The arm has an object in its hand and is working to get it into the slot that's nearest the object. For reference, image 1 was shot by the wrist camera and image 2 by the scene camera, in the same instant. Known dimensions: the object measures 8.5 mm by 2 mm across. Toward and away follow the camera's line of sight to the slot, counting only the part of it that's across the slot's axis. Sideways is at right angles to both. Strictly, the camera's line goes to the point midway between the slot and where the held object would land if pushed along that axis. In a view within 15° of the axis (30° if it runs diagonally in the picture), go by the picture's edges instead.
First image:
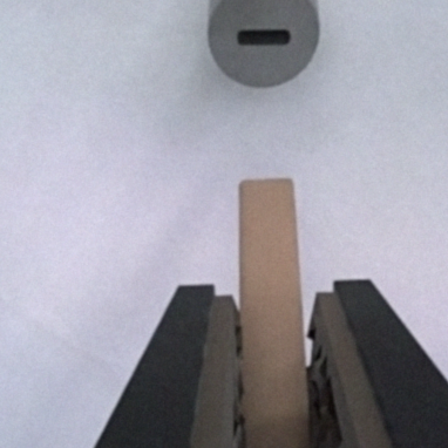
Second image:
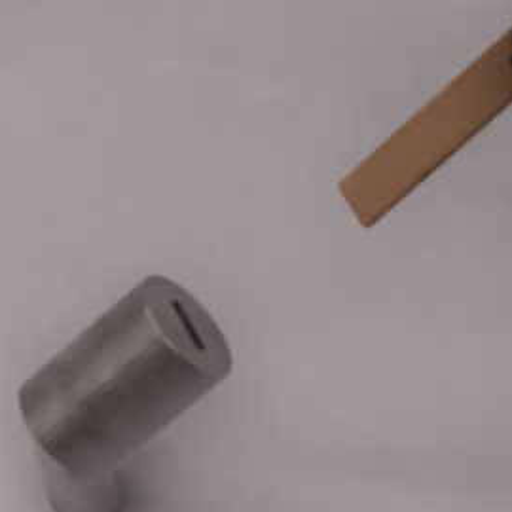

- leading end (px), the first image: (266, 181)
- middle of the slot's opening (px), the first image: (263, 37)
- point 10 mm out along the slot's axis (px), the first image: (264, 74)
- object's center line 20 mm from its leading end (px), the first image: (269, 275)
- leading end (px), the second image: (351, 207)
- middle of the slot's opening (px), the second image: (188, 325)
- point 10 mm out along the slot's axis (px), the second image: (236, 284)
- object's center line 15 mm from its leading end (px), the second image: (426, 141)
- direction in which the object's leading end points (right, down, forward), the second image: [-0.65, 0.58, 0.48]
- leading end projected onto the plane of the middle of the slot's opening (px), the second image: (206, 329)
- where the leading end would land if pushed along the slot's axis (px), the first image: (262, 64)
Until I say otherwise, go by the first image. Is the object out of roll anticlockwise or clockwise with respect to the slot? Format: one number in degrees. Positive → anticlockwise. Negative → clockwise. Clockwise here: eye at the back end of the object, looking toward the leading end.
2
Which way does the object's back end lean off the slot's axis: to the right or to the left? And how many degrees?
0°
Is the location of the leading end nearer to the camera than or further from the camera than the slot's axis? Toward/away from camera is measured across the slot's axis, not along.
further
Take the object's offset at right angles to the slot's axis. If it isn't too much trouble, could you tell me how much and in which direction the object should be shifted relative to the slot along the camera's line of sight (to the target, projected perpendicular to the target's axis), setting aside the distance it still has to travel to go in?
5 mm toward the camera
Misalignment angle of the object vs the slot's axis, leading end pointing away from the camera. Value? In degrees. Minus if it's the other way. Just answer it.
3
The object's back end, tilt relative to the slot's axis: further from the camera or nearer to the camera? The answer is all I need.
nearer
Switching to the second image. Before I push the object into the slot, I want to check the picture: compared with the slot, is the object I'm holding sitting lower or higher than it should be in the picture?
lower
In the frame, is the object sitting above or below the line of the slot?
Below
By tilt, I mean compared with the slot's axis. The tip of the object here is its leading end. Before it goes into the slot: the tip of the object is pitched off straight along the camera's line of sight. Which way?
Away from the lens
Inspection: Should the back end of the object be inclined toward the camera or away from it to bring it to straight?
The back end should be inclined 3° away from the camera.
